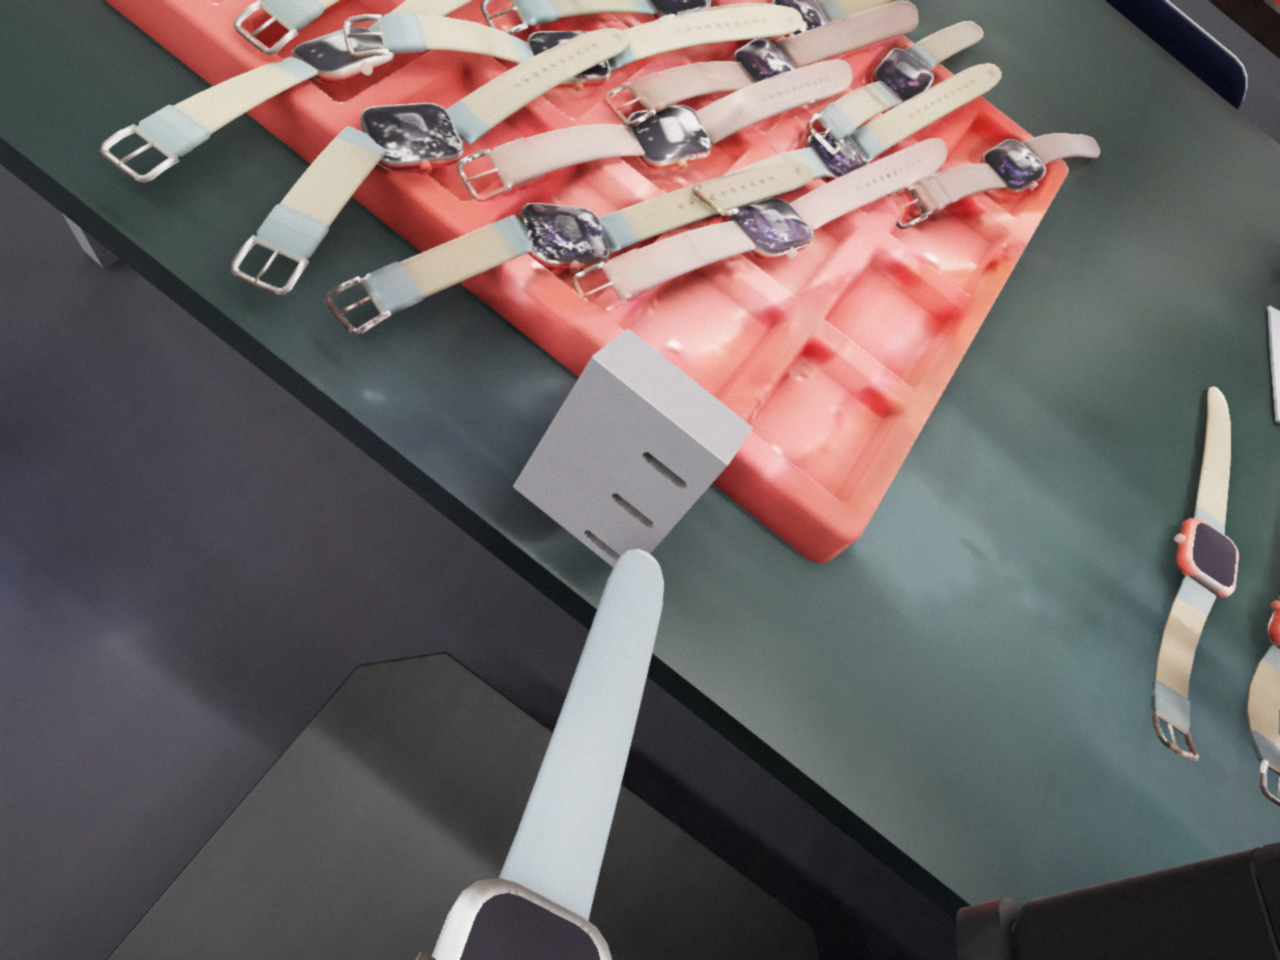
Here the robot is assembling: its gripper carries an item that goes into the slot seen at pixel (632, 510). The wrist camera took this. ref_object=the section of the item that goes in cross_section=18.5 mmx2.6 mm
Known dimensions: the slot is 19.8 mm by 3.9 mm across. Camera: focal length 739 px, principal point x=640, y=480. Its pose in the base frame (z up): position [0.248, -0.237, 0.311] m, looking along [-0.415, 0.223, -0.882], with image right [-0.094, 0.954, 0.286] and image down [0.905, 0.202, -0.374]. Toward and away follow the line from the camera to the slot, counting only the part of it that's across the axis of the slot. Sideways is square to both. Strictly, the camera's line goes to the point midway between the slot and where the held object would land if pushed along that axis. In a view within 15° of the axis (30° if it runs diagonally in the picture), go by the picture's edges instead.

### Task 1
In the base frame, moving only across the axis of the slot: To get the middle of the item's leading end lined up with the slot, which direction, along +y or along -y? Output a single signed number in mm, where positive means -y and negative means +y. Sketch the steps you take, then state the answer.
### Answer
Move right ≈ -13.7 mm, along [0.48, 0.87, 0.04]
Move farther from the camera ≈ 1.5 mm, along [0.37, -0.16, -0.92]
y: -13.7 × 0.87 + 1.5 × -0.16 = -12.2 mm
Final answer: 12.2
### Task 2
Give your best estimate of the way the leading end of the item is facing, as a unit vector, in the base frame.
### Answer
[-0.79, 0.25, -0.56]
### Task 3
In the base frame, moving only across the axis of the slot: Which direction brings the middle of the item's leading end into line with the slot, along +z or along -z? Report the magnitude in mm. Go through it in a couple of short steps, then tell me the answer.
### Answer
Move right ≈ -13.7 mm, along [0.48, 0.87, 0.04]
Move farther from the camera ≈ 1.5 mm, along [0.37, -0.16, -0.92]
z: -13.7 × 0.04 + 1.5 × -0.92 = -1.9 mm
Final answer: -z, 1.9 mm
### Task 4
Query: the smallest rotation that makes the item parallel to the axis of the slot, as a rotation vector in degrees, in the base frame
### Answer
[9, 7, -9]
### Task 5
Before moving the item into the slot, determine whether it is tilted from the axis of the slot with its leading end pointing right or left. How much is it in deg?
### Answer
Left, 11°
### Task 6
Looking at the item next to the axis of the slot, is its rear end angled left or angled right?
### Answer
Right
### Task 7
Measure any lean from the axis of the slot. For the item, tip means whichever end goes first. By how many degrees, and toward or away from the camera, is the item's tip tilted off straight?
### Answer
10 degrees, away from the camera.
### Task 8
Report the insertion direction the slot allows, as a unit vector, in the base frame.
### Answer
[-0.79, 0.46, -0.40]
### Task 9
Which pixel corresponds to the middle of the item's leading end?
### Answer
x=645, y=554
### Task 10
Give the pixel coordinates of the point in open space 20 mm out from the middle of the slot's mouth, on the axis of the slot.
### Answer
x=609, y=539
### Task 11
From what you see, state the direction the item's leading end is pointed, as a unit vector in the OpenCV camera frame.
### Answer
[0.16, -0.46, 0.88]
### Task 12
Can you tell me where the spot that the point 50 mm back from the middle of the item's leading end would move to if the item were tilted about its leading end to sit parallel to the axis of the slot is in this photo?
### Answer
x=582, y=644
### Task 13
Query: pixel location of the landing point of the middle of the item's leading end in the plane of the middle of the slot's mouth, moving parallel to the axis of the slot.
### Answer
x=663, y=530
